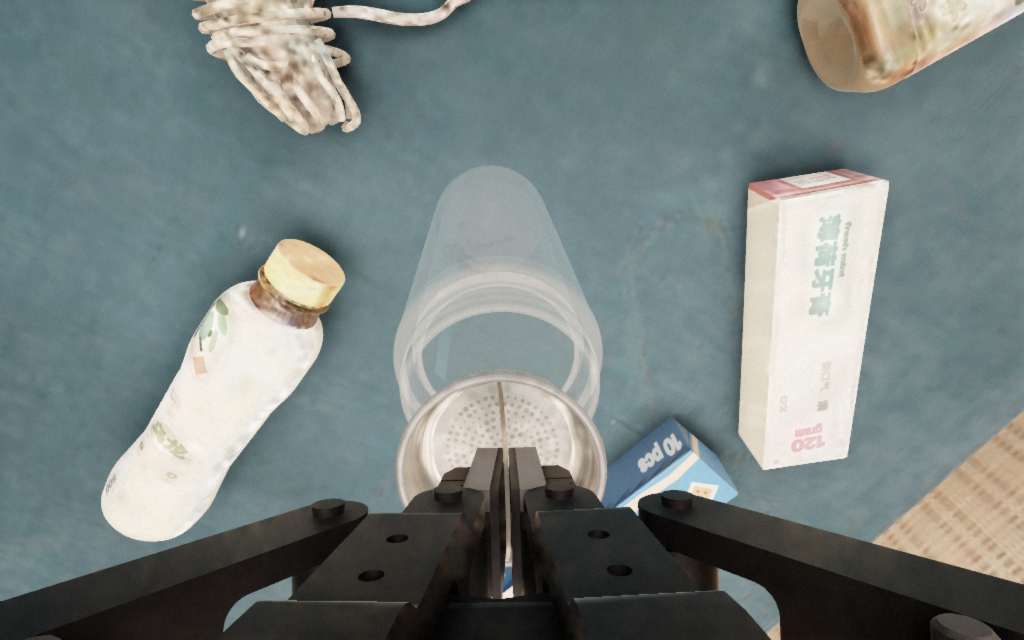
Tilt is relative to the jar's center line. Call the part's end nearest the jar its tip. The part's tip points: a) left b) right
b
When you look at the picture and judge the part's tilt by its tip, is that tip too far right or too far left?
The tip is too far right.
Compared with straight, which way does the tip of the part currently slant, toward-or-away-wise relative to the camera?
Away from the camera
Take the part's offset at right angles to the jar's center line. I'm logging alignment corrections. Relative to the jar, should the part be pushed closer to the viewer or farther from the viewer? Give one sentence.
It should be pushed closer to the viewer.
